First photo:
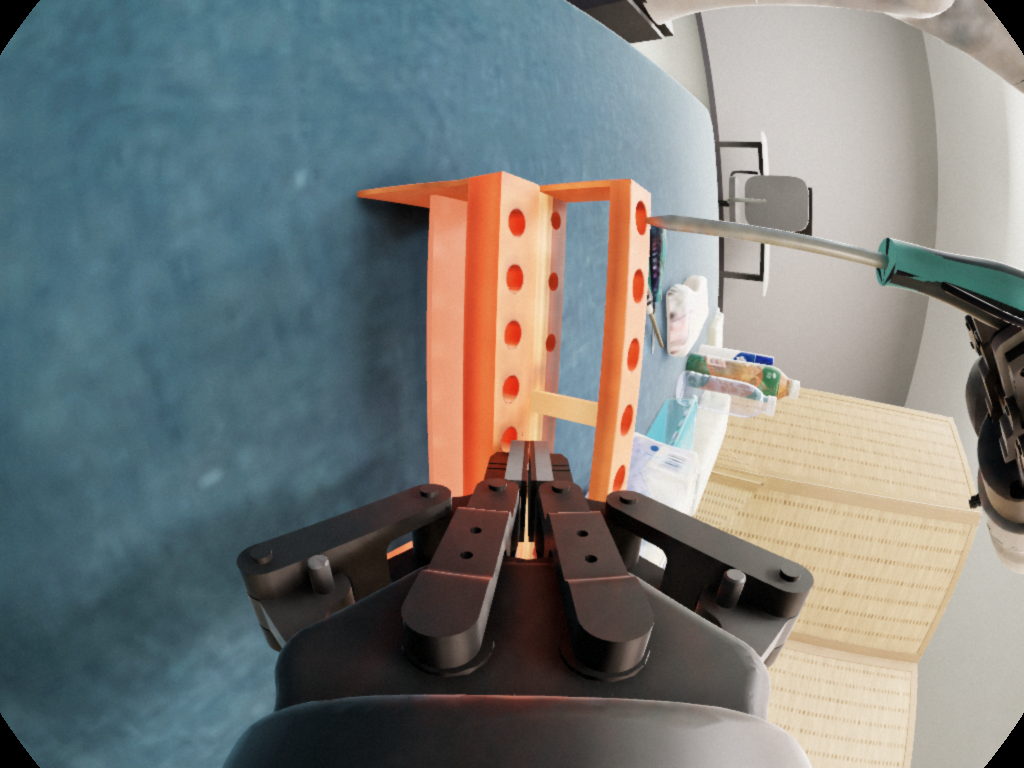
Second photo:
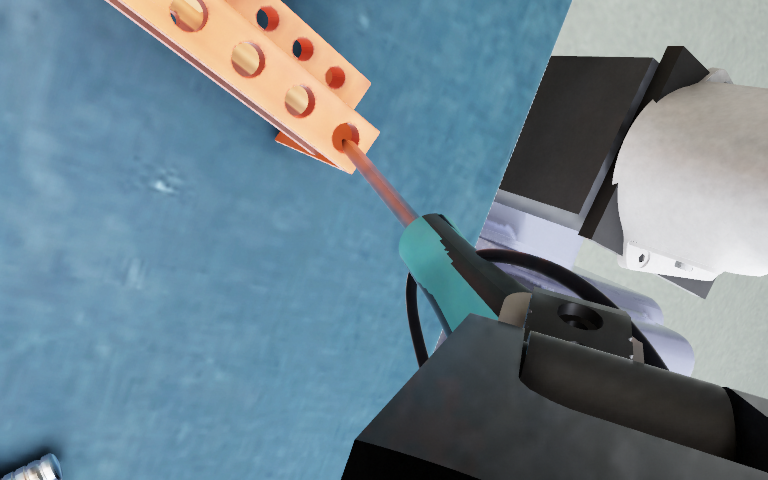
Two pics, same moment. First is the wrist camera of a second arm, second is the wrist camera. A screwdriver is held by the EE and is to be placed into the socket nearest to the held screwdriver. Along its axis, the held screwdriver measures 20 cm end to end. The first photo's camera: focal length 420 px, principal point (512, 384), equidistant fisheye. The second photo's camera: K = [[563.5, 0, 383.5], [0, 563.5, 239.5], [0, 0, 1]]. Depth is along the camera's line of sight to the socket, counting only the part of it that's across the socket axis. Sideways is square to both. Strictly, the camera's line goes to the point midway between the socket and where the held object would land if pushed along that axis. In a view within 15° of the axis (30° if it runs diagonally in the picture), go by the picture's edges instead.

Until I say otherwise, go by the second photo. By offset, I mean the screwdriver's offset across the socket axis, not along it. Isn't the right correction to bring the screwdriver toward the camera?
No
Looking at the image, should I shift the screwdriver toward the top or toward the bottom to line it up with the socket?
Shift it toward the top of the image.
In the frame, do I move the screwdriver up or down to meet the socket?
up
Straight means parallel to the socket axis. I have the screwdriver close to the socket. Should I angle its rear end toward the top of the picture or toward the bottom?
Top
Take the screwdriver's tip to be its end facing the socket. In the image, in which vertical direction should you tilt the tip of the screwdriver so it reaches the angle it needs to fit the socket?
Down
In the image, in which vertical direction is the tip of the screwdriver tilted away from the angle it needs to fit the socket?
Up
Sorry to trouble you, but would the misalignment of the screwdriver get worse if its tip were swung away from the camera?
Yes
